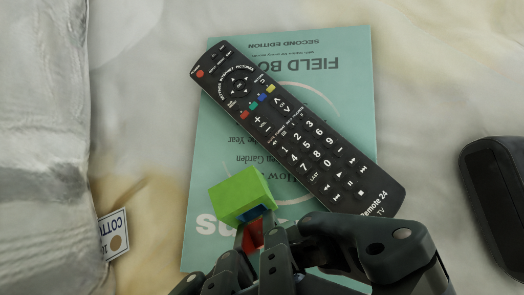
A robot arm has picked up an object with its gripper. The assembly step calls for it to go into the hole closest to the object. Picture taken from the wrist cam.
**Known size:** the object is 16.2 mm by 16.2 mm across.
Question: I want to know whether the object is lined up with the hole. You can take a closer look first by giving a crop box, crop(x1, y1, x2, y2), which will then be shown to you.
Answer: crop(210, 170, 310, 270)
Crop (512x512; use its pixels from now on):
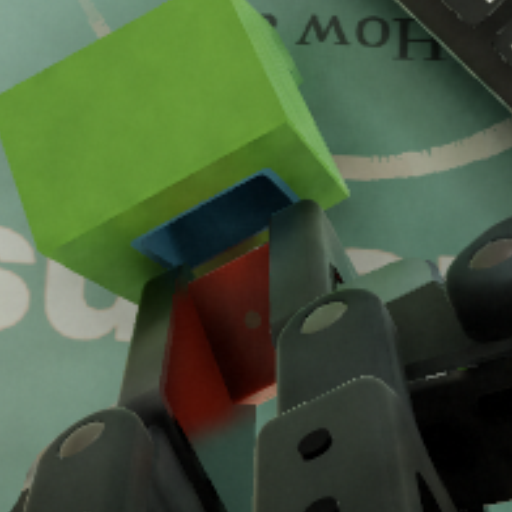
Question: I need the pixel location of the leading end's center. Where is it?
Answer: [242, 266]
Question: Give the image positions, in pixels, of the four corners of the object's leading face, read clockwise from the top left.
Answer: [173, 288], [282, 232], [306, 246], [206, 297]
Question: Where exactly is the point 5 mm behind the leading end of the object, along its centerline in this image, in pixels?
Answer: [257, 301]
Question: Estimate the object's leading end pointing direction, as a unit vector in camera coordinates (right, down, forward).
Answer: [-0.40, -0.81, 0.43]
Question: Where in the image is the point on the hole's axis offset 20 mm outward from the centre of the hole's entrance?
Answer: [282, 367]
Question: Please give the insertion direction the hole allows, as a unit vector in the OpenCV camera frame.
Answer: [-0.40, -0.74, 0.54]
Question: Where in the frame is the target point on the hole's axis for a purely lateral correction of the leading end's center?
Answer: [232, 250]
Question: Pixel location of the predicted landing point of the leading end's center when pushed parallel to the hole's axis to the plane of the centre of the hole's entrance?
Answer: [231, 241]
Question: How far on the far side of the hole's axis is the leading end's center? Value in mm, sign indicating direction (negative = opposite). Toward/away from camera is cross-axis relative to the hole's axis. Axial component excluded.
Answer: +7.7
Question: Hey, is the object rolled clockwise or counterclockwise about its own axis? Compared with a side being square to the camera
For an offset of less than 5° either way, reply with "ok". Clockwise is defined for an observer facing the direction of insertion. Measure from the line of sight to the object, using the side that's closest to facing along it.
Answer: Counterclockwise
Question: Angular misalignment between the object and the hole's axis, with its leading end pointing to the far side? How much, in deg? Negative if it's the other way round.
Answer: -7.6
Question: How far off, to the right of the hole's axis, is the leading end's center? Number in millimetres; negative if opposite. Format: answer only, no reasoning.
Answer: +0.3
